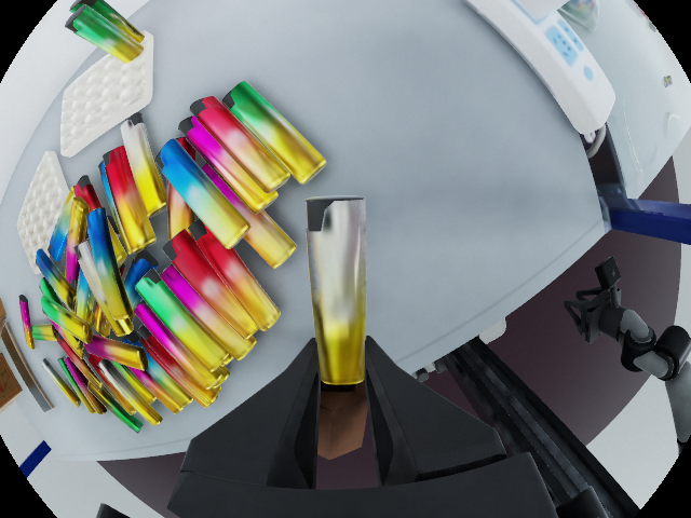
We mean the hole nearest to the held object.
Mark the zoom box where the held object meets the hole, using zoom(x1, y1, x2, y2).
zoom(200, 160, 450, 410)
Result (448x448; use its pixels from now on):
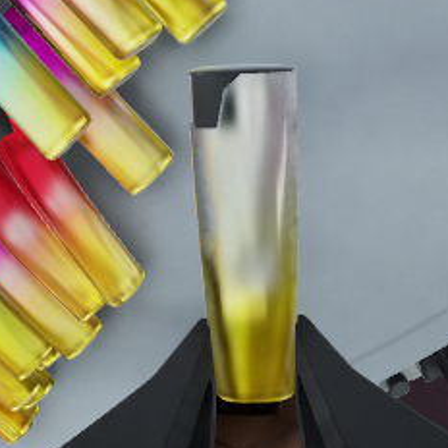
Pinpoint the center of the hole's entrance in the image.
[237, 401]
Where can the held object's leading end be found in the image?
[256, 391]
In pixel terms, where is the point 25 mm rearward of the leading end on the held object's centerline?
[252, 315]
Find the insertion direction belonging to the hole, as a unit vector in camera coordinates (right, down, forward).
[-0.07, 0.98, 0.20]
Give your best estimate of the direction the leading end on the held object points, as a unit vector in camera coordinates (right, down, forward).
[0.03, 0.95, 0.32]
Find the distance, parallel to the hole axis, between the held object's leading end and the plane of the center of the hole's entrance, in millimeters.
3 mm
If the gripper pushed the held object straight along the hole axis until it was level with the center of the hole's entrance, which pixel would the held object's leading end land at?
[255, 401]
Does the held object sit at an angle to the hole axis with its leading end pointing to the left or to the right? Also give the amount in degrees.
Right, 5°
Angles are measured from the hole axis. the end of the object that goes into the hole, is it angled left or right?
right
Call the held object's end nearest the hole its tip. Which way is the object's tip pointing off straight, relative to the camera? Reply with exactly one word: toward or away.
away
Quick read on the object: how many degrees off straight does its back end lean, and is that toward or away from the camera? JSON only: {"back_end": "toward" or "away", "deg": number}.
{"back_end": "toward", "deg": 8}
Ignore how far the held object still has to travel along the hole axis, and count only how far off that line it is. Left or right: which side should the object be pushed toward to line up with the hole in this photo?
left
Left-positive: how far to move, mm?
5 mm
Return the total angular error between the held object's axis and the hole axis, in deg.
9°
